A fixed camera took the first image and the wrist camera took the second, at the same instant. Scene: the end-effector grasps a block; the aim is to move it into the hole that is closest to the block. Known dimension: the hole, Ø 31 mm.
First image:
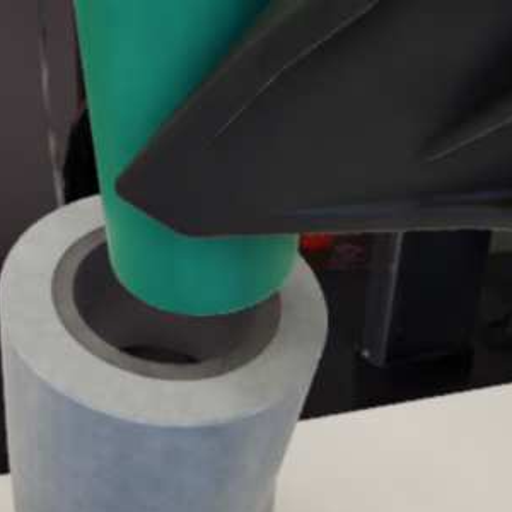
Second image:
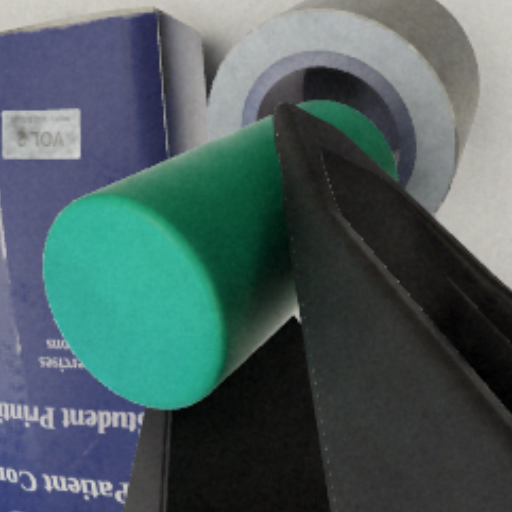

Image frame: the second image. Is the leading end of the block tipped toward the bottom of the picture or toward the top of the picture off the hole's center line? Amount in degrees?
Down, 6 deg
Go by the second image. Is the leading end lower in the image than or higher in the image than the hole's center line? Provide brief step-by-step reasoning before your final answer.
Leading end at (327, 174), hole at (325, 140)
Gap along the axis ≈ 9.6 mm
Pushed straight in, it lands at (341, 155)
Its miss has a component of 12.7 px toward the bottom of the picture
Scale that way ≈ 4.55 px/mm
Offset = 12.7 / 4.55 = 2.8 mm
Answer: Lower
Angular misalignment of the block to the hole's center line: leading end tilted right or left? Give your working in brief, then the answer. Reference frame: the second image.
Leading end at (327, 174)
50 mm back along its center line: (172, 273)
If it were straight, that would be at (214, 320)
The difference has a component of 43.4 px left
At about 6.9 px/mm, that's 43.4 / 6.9 = 6.3 mm
Its tail end leans asin(6.3 / 50) = 7° that way, so its leading end points right
Answer: Right
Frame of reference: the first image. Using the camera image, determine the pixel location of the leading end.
(204, 252)
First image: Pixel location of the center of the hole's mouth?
(168, 293)
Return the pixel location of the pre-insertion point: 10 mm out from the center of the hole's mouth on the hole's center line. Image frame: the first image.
(175, 246)
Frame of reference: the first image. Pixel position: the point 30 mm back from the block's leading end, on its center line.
(196, 74)
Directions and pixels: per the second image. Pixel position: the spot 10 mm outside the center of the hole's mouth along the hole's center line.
(309, 158)
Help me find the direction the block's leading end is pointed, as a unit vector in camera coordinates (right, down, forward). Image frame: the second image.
[0.47, -0.21, 0.86]
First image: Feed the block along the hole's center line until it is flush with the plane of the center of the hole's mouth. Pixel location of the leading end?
(196, 296)
